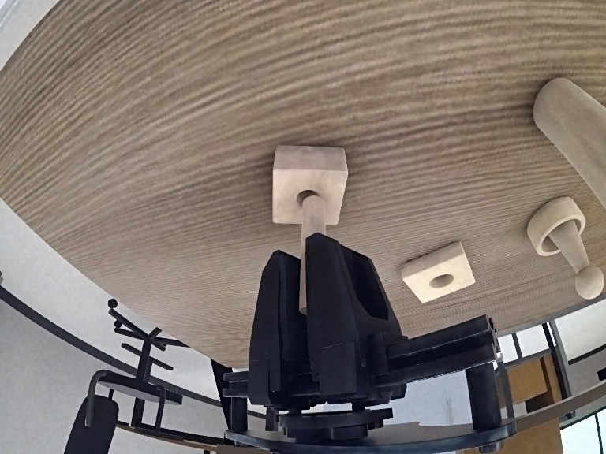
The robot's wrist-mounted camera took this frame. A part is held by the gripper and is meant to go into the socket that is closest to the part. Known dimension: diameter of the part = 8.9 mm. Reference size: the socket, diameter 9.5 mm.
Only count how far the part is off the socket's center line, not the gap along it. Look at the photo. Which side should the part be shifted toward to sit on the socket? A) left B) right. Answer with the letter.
A
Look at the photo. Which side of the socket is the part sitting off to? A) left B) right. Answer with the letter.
B
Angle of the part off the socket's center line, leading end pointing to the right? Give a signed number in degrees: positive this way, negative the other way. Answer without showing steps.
1
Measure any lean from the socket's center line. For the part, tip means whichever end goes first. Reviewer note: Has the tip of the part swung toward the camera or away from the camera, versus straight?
The tip has swung 4° toward the camera.
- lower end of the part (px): [313, 202]
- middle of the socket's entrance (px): [308, 199]
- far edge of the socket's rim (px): [308, 208]
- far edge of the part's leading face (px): [313, 209]
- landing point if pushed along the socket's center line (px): [313, 199]
